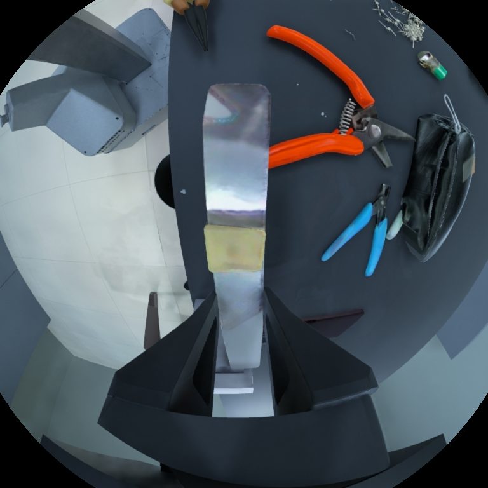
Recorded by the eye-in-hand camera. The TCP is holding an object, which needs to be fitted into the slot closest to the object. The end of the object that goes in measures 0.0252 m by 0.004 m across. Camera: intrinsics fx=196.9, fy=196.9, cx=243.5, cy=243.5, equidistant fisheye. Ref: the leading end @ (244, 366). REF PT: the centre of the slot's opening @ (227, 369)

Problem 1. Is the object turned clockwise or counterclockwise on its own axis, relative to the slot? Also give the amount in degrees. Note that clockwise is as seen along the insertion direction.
1 degree clockwise
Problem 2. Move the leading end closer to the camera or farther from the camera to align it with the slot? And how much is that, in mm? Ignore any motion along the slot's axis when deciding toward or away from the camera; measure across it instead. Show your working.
Leading end at (244, 366), slot at (227, 369)
Gap along the axis ≈ 2.1 mm
Pushed straight in, it lands at (244, 367)
Its miss has a component of 0.5 px farther from the camera
Scale that way ≈ 0.99 px/mm
Offset = 0.5 / 0.99 = 0.5 mm
Answer: 0.5 mm closer
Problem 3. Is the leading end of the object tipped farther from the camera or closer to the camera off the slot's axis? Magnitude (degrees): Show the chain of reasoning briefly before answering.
Leading end at (244, 366)
50 mm back along its center line: (242, 334)
If it were straight, that would be at (243, 339)
The difference has a component of 4.3 px farther from the camera
At about 1.22 px/mm, that's 4.3 / 1.22 = 3.5 mm
Its tail end leans asin(3.5 / 50) = 4° that way, so its leading end points closer to the camera
Answer: 4 degrees closer
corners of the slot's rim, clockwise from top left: (211, 366), (243, 365), (244, 373), (211, 373)
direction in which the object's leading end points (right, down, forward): [0.02, 0.89, 0.46]
